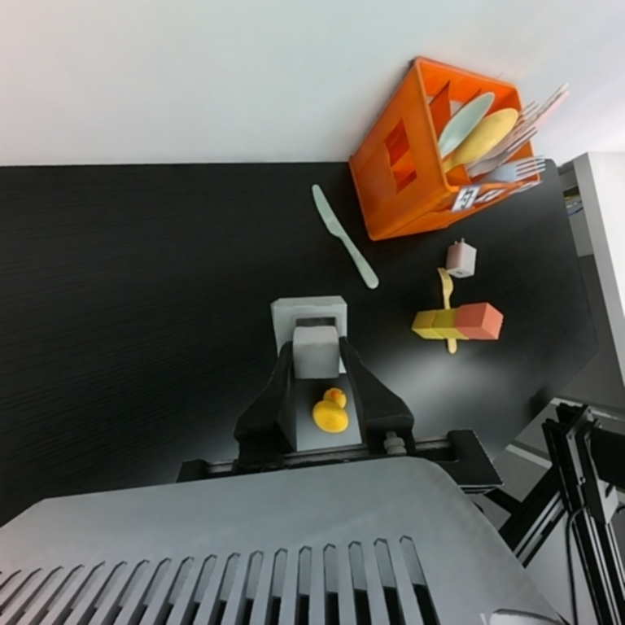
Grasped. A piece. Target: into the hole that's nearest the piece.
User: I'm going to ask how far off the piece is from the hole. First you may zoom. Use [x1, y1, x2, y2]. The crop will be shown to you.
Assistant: [250, 300, 350, 400]
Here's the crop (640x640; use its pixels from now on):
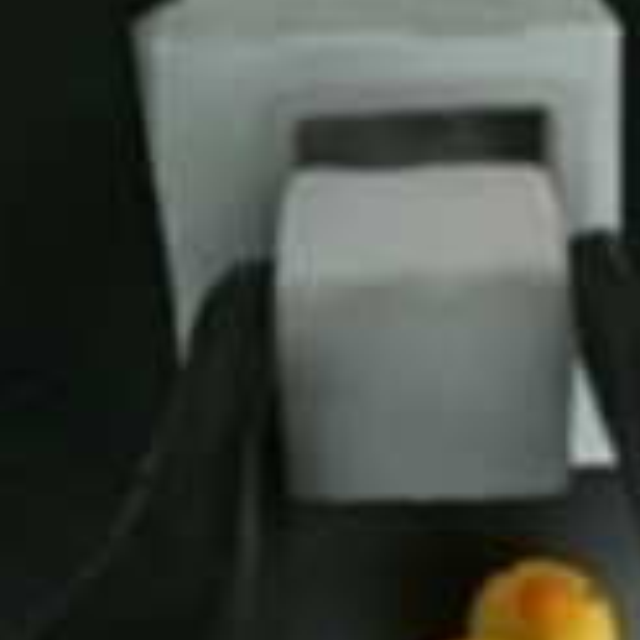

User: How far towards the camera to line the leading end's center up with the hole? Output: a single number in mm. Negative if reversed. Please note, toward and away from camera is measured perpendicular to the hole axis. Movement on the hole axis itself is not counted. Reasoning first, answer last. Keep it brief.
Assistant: Leading end at (416, 272), hole at (425, 235)
Gap along the axis ≈ 4.9 mm
Pushed straight in, it lands at (416, 257)
Its miss has a component of 21.6 px further from the camera
Scale that way ≈ 6.77 px/mm
Offset = 21.6 / 6.77 = 3.2 mm
So: +3.2

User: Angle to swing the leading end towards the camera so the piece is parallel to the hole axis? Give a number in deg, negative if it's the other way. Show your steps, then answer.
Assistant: Leading end at (416, 272)
20 mm back along its center line: (419, 357)
If it were straight, that would be at (420, 344)
The difference has a component of 12.4 px further from the camera
At about 7.63 px/mm, that's 12.4 / 7.63 = 1.6 mm
Its tail end leans asin(1.6 / 20) = 5° that way, so its leading end points nearer to the camera
So: -5

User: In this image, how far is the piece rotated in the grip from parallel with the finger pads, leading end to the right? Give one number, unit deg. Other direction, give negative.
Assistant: 0

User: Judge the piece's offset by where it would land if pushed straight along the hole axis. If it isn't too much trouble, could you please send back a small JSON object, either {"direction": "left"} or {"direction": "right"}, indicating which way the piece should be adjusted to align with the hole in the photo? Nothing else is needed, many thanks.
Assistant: {"direction": "right"}

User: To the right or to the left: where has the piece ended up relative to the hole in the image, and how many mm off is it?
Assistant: To the left, 1.4 mm

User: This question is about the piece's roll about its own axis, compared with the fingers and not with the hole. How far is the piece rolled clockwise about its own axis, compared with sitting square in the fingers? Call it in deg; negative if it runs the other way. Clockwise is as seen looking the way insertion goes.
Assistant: +7

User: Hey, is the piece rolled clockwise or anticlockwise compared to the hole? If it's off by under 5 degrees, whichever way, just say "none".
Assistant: none

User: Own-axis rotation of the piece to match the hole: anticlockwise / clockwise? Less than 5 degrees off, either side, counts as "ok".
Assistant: ok

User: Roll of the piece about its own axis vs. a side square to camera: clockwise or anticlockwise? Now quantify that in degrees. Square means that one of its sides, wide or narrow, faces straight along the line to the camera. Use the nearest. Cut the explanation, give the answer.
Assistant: clockwise, 1 degree

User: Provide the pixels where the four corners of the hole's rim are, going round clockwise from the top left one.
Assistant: (281, 114), (558, 102), (561, 349), (299, 360)

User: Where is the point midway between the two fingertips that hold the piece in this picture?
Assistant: (417, 294)

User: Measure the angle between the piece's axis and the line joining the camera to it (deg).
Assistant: 30 degrees

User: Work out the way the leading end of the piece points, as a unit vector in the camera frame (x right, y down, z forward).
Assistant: [-0.01, -0.35, 0.94]

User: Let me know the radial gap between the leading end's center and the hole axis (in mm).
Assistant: 3.5 mm
